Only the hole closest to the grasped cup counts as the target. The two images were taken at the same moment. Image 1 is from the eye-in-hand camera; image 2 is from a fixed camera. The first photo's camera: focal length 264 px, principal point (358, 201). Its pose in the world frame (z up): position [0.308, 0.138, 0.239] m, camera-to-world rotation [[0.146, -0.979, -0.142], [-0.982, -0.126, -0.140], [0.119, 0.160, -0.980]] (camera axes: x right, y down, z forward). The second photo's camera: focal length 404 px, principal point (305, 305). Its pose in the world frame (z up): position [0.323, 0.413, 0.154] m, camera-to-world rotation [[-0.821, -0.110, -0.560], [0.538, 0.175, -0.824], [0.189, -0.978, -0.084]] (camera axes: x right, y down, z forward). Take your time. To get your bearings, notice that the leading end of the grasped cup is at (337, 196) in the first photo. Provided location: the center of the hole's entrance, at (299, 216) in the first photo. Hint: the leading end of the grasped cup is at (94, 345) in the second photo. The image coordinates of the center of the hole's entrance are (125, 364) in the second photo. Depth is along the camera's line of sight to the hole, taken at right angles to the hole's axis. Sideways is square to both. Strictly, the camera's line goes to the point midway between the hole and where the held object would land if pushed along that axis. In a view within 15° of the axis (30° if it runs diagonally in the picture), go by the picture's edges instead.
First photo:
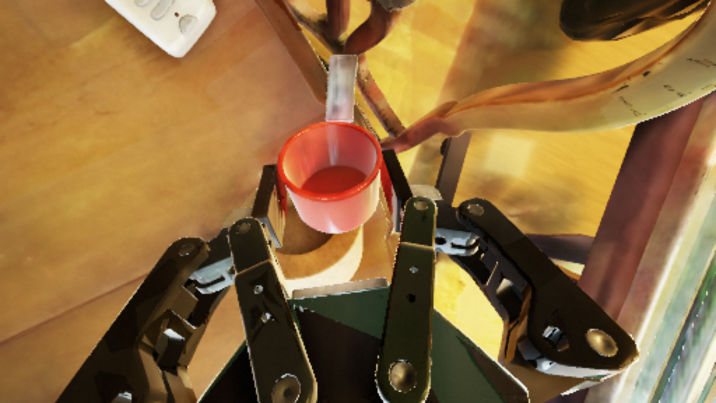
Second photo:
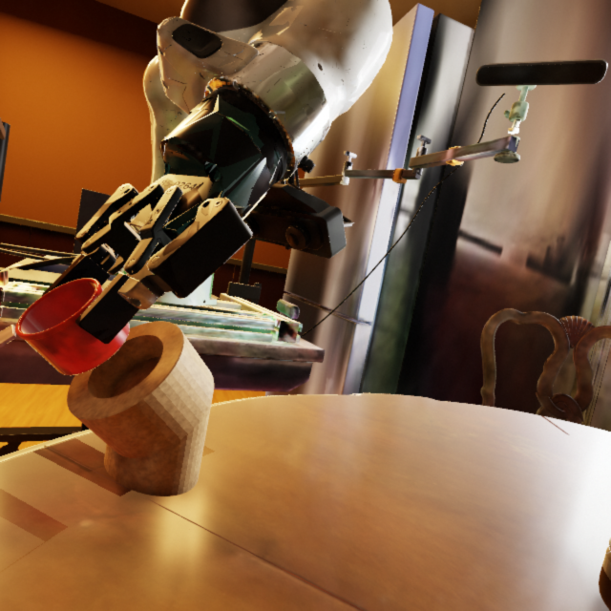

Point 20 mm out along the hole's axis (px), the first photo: (291, 198)
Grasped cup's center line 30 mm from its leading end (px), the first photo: (330, 162)
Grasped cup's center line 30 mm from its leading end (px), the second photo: (63, 311)
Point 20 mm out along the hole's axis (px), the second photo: (106, 342)
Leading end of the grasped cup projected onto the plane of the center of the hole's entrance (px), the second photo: (104, 356)
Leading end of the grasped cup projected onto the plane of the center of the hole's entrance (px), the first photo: (338, 206)

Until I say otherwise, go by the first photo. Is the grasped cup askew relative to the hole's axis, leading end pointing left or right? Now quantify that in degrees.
Right, 1°

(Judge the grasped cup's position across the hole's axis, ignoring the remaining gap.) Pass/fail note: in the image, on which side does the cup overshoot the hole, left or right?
Right
